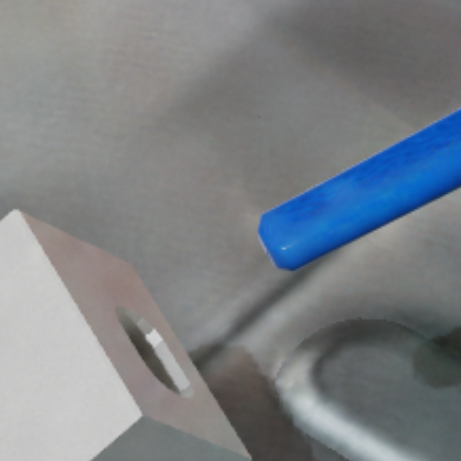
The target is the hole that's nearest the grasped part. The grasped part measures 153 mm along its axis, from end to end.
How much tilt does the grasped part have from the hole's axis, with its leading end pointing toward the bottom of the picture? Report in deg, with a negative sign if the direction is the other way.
-13

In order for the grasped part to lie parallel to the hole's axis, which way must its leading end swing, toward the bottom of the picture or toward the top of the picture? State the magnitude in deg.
13 deg down

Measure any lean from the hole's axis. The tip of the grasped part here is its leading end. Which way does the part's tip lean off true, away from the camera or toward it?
Toward
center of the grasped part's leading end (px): (266, 248)
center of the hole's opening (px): (154, 352)
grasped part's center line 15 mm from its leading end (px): (366, 196)
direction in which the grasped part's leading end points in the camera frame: [-0.86, 0.46, -0.20]
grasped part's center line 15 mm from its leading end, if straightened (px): (351, 176)
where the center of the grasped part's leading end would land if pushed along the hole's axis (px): (150, 349)
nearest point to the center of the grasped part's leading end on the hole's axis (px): (270, 251)
